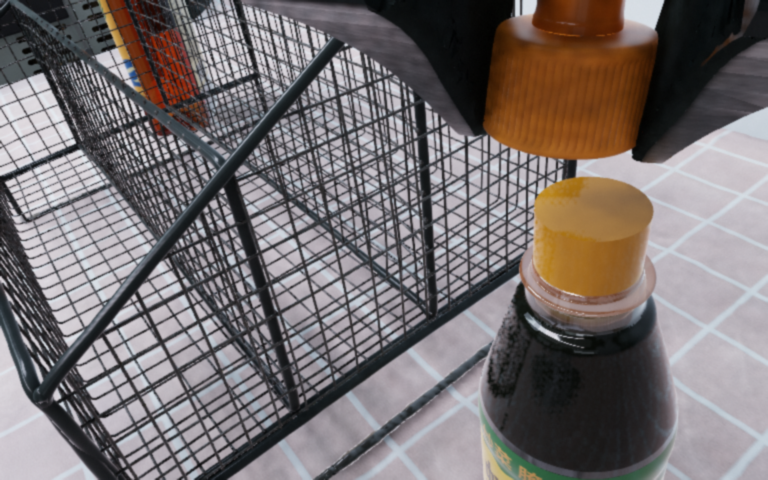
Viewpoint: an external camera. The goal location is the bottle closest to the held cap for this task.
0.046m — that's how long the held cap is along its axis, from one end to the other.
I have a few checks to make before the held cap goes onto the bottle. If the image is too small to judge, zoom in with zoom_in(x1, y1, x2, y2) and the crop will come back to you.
zoom_in(330, 0, 750, 420)
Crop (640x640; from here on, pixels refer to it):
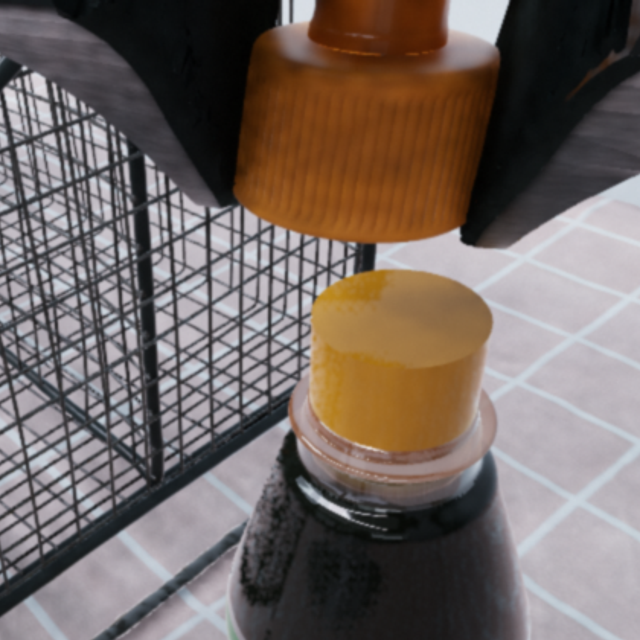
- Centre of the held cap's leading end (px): (349, 194)
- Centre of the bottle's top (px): (399, 315)
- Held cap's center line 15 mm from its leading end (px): (367, 82)
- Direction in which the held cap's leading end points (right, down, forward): [0.01, 0.84, 0.54]
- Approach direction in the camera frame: [0.14, 0.79, 0.60]
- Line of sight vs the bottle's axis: 55°
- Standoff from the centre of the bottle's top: 20.4 mm
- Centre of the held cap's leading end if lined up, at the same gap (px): (410, 190)
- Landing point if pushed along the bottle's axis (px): (343, 318)
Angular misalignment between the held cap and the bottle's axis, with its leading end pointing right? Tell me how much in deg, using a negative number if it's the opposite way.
-6
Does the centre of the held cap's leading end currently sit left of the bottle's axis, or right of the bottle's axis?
Left
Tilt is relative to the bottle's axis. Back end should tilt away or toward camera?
toward
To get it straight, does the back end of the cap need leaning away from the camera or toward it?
Toward the camera
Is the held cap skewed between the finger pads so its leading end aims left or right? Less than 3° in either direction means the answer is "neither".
neither
